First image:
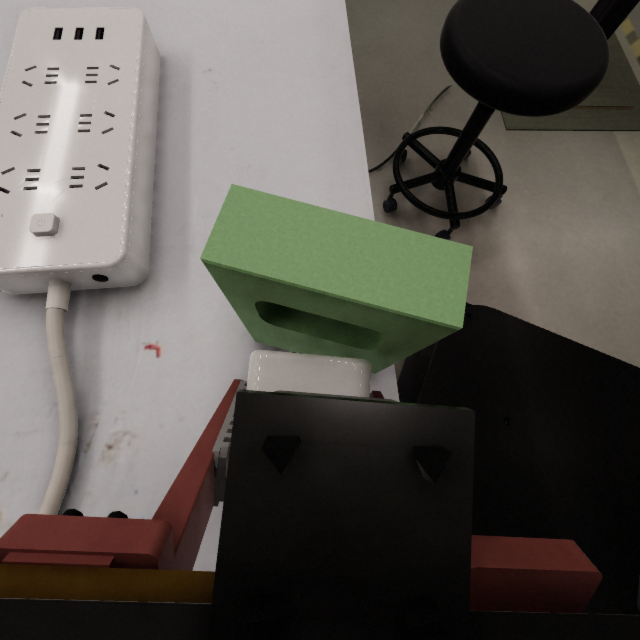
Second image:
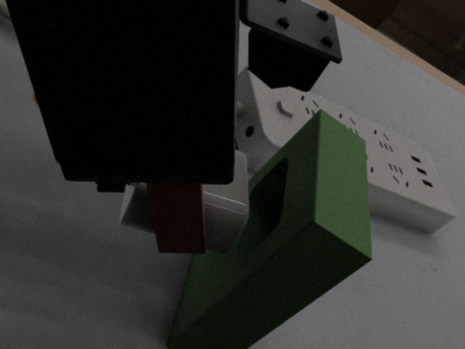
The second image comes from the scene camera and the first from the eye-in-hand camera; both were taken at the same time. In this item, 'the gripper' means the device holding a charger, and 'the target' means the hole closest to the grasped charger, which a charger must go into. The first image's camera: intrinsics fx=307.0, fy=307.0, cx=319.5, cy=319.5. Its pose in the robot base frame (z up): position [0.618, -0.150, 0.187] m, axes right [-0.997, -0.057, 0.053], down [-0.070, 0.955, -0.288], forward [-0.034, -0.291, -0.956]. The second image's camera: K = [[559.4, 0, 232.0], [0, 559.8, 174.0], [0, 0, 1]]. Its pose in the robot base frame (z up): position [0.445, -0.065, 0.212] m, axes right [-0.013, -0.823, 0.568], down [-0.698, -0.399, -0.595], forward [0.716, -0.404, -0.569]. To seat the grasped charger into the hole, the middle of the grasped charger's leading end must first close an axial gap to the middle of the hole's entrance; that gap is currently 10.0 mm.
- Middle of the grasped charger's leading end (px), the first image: (312, 354)
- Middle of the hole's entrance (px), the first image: (319, 327)
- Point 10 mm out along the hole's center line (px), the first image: (312, 351)
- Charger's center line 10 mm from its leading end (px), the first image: (309, 379)
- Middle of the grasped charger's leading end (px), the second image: (237, 202)
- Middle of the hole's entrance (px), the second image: (263, 206)
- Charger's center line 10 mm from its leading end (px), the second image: (216, 196)
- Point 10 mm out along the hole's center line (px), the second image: (245, 194)
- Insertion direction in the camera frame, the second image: [0.81, 0.53, 0.25]
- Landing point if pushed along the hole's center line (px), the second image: (255, 214)
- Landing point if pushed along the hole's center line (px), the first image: (318, 331)
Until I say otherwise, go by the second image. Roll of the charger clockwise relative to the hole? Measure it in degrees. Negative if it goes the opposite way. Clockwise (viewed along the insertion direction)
-2
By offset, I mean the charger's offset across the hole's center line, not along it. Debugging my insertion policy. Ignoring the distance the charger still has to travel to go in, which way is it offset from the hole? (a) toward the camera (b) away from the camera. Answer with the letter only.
b
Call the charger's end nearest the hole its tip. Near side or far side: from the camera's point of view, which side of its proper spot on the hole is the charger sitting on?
Far side
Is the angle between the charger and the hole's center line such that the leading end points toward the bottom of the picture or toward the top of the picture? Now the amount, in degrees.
15° up
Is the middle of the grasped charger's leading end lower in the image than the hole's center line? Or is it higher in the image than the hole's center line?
Lower
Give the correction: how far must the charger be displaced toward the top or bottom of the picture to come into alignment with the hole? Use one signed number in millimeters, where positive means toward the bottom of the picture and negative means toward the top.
-5 mm
